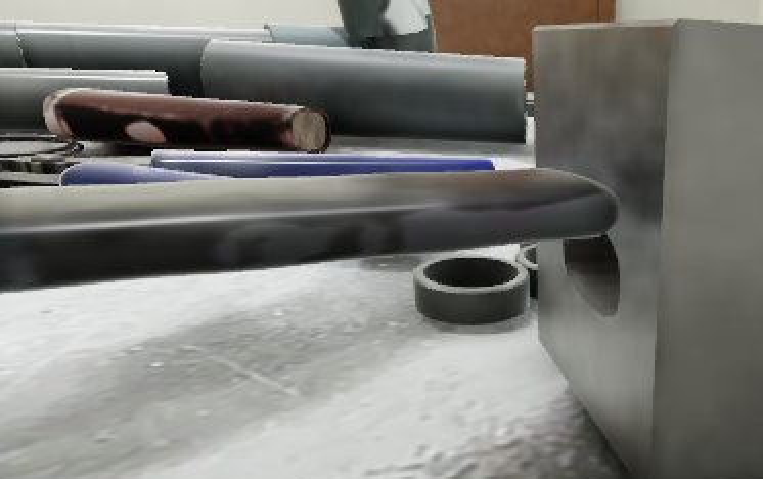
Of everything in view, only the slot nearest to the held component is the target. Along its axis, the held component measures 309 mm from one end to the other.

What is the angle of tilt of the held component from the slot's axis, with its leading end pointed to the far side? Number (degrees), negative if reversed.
9
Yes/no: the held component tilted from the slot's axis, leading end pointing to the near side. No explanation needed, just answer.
No
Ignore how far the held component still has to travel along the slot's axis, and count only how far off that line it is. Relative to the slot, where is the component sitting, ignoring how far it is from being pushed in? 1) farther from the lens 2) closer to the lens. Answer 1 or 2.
2
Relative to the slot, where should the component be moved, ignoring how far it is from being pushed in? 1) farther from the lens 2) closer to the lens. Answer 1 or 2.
1
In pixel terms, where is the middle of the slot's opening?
(588, 262)
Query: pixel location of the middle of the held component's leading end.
(590, 199)
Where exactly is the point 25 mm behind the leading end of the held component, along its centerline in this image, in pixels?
(359, 214)
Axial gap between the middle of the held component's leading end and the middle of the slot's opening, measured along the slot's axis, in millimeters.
3 mm
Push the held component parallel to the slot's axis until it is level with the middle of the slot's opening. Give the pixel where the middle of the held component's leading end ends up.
(619, 198)
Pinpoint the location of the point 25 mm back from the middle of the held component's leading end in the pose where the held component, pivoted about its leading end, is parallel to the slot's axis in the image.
(354, 204)
